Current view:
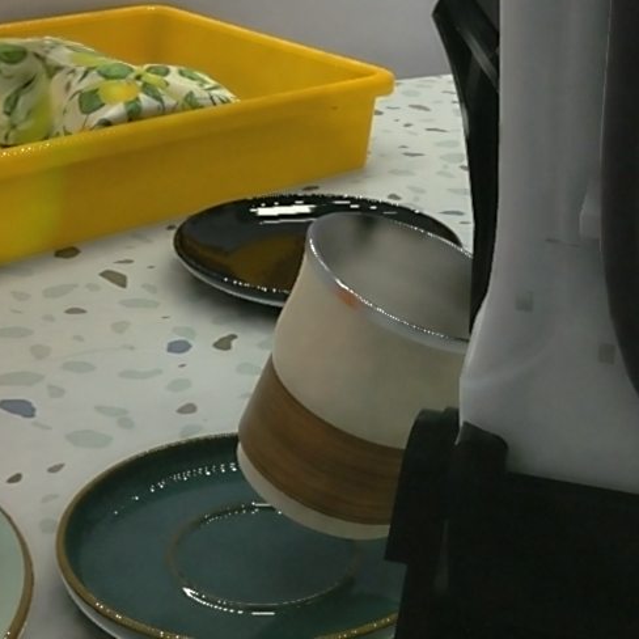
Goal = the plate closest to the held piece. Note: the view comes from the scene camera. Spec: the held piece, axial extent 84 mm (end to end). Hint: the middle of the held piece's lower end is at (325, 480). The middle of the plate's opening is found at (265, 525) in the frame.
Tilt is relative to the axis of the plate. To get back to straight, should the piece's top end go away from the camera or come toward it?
Away
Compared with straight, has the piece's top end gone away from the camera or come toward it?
Toward
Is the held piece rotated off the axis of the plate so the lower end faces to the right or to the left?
left
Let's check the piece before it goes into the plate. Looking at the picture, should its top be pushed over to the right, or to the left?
Left
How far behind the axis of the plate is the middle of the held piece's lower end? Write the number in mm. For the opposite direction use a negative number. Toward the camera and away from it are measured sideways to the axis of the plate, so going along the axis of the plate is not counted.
-6.7
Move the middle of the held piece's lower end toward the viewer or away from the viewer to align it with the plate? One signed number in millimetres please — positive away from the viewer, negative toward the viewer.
6.7
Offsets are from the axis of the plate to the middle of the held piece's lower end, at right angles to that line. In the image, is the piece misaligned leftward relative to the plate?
No
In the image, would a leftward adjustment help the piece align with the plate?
Yes
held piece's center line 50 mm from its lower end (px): (381, 360)
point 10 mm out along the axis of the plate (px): (266, 500)
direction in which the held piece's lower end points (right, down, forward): [-0.41, 0.84, 0.36]
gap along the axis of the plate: 22.4 mm
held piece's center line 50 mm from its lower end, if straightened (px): (330, 346)
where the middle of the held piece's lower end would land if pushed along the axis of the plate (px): (323, 536)
